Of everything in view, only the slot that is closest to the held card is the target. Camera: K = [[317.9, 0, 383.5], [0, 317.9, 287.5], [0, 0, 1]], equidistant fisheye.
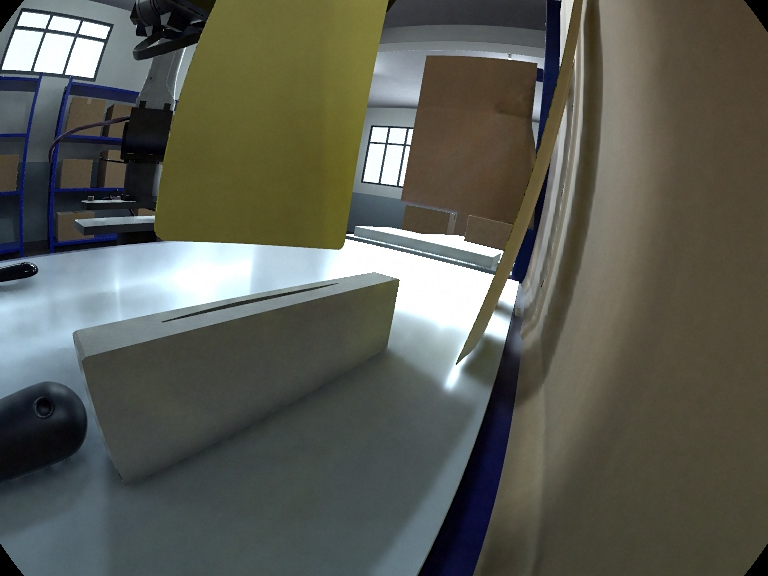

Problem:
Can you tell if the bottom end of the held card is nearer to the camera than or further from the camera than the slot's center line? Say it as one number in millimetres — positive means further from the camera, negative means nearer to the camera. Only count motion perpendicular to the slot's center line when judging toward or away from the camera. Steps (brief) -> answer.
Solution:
Bottom at (270, 245), slot at (267, 297)
Gap along the axis ≈ 17.8 mm
Pushed straight in, it lands at (265, 301)
Its miss has a component of 4.2 px nearer to the camera
Scale that way ≈ 1.02 px/mm
Offset = 4.2 / 1.02 = 4.1 mm
Answer: -4.1

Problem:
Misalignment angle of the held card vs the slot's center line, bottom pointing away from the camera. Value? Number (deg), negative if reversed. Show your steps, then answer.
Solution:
Bottom at (270, 245)
50 mm back along its center line: (299, 89)
If it were straight, that would be at (297, 83)
The difference has a component of 5.3 px further from the camera
At about 1.02 px/mm, that's 5.3 / 1.02 = 5.2 mm
Its back end leans asin(5.2 / 50) = 6° that way, so its bottom points nearer to the camera
Answer: -6

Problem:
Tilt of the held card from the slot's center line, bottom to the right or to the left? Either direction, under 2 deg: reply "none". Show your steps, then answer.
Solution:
Bottom at (270, 245)
50 mm back along its center line: (299, 89)
If it were straight, that would be at (297, 83)
The difference has a component of 3.0 px to the right
At about 3.22 px/mm, that's 3.0 / 3.22 = 0.9 mm
Its back end leans asin(0.9 / 50) = 1° that way, so its bottom points to the left
Answer: none
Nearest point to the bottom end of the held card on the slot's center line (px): (272, 243)
